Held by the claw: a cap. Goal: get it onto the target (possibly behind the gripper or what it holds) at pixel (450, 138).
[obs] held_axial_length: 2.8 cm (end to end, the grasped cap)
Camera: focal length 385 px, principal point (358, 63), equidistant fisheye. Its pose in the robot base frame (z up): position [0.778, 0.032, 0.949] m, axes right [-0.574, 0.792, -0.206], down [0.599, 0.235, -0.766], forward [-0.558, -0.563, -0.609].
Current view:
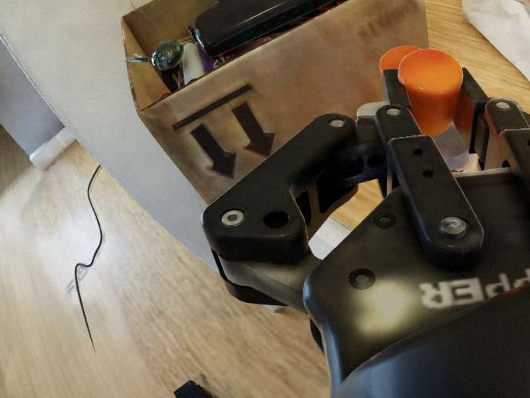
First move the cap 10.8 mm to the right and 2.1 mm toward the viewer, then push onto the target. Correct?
Not yet. Swing the cap's back end 11 degrees to the left and 4 degrees away from the viewer, pivoting on its bottom. Then make that move, and slide it straight on.
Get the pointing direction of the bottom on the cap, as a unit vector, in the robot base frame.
[0.04, -0.20, -0.98]
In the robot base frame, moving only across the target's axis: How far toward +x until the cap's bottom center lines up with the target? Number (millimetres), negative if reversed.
-3.8
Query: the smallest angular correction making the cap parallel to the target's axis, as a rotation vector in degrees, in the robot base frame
[12, 2, 0]
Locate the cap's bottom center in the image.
(424, 113)
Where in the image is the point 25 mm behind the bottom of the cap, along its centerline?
(431, 73)
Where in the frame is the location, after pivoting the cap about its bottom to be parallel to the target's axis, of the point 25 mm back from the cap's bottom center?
(418, 71)
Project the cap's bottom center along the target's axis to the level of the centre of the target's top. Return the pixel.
(427, 137)
